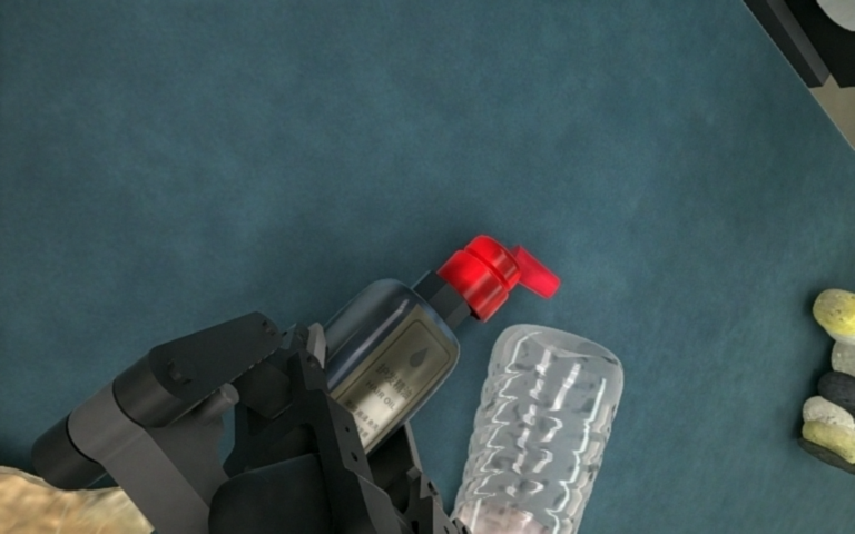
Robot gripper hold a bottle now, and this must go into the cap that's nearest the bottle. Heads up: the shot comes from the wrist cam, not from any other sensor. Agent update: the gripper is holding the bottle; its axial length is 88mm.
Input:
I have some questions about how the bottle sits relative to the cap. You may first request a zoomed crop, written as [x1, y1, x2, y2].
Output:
[310, 150, 540, 380]
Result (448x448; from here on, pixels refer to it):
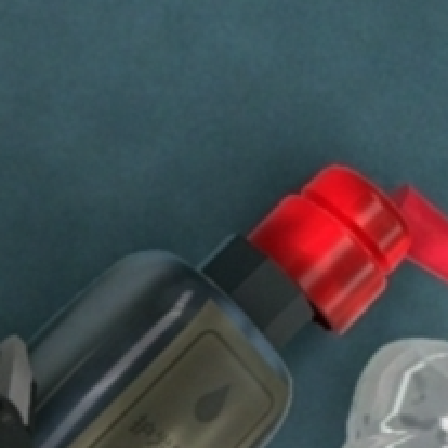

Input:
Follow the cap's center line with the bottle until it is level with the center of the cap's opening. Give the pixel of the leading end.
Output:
(276, 267)

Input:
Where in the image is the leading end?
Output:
(270, 274)

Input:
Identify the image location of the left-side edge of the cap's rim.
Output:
(246, 249)

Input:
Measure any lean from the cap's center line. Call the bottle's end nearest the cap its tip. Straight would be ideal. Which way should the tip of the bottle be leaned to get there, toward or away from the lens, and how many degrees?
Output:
Toward the lens, 4°

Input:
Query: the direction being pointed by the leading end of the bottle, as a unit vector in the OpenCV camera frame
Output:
[0.70, -0.69, 0.20]

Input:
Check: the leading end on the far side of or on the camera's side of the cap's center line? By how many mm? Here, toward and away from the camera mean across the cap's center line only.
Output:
Hard to tell from this view: probably between 22 mm to the camera's side and 6 mm to the camera's side. I'd look again from closer, or from another side.

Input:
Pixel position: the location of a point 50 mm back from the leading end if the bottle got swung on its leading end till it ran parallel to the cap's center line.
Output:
(109, 442)

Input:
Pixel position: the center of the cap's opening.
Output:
(289, 290)

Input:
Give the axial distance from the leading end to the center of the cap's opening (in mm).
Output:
2 mm
